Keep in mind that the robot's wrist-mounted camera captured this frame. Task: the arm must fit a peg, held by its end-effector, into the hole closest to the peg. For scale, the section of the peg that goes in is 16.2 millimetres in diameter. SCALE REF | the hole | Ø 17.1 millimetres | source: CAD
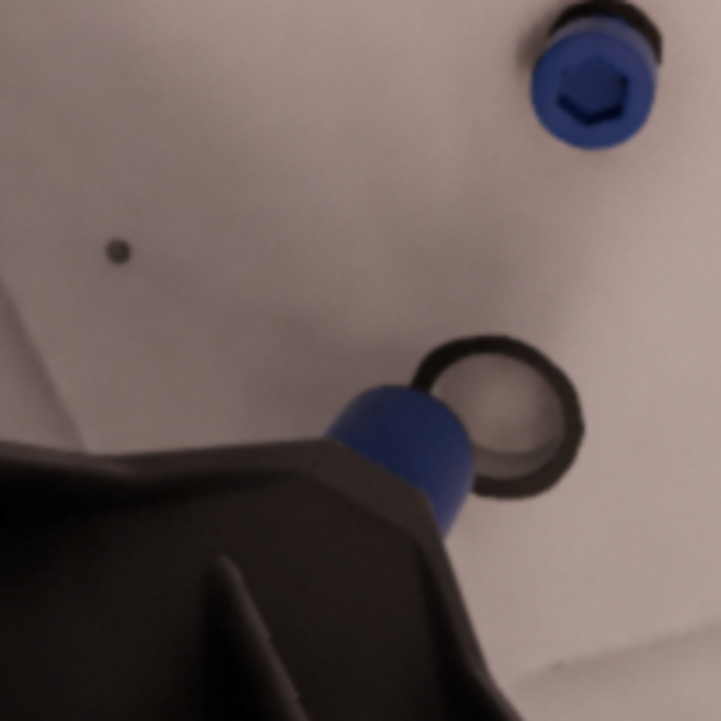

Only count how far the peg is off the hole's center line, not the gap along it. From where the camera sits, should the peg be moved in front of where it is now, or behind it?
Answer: behind

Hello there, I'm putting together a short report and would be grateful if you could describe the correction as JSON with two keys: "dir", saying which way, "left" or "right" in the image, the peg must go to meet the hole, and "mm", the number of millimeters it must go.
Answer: {"dir": "right", "mm": 8.2}

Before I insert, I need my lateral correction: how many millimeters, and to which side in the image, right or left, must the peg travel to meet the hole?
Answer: 8.2 mm, right
